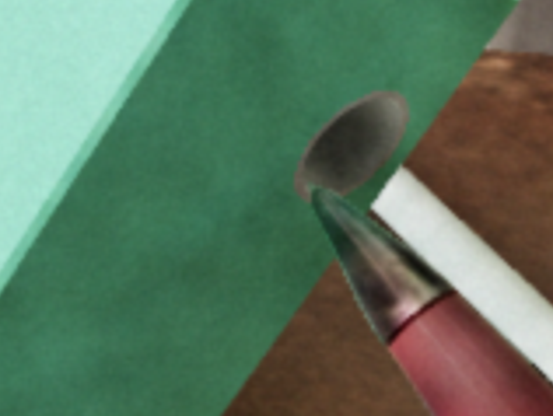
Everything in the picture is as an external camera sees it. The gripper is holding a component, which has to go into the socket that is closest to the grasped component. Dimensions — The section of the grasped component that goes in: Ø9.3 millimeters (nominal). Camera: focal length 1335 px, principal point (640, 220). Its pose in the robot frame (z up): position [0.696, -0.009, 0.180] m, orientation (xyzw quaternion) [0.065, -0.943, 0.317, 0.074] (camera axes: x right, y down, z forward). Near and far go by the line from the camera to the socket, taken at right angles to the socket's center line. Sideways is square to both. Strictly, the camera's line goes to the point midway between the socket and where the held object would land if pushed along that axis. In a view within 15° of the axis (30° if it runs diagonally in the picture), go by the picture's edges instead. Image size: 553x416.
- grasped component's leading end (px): (309, 183)
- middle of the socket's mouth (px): (353, 147)
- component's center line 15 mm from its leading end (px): (411, 306)
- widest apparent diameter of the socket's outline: 126 px
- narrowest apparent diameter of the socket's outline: 62 px
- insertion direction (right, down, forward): [-0.70, -0.64, 0.31]
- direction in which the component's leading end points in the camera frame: [-0.65, -0.75, 0.15]
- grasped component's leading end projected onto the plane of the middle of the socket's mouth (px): (291, 165)

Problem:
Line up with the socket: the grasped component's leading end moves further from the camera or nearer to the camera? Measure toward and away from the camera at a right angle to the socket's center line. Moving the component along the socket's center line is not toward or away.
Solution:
further

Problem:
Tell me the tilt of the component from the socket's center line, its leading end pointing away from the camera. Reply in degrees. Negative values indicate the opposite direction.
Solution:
-11

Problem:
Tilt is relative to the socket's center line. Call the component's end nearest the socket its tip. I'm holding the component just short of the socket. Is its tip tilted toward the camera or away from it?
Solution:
Toward the camera.

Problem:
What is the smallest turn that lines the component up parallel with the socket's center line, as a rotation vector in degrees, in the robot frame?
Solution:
[8, 9, 0]

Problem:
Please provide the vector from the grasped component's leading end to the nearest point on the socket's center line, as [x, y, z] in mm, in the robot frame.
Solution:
[-4.6, -5.5, -2.8]
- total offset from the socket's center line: 7.7 mm
